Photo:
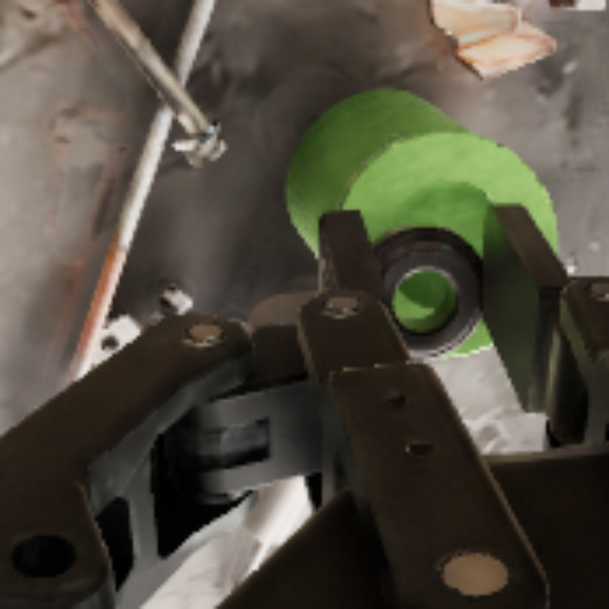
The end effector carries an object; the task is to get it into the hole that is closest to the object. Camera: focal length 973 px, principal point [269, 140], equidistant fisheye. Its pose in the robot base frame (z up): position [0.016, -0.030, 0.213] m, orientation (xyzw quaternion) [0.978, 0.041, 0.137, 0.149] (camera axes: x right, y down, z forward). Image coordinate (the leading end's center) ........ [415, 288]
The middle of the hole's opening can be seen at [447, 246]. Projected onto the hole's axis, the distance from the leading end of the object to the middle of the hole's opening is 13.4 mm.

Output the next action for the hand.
Swing the object's back end 2.6 degrees left and 3.8 degrees up in the image, pivoting on its leading end. Shift the object 8 mm right and 6 mm up in the image. Then slide it straight in.
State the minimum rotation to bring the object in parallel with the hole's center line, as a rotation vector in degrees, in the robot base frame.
[-3, -3, 0]
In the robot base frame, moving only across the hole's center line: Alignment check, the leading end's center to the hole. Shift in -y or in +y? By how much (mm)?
7 mm +y
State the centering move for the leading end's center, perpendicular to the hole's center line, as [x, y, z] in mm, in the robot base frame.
[7.3, 7.1, 0.4]
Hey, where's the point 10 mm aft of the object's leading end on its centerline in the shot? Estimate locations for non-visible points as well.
[425, 301]
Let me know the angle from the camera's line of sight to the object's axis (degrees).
16.3
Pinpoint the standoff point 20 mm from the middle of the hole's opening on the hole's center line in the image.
[465, 259]
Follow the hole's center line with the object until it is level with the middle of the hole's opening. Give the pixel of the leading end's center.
[407, 278]
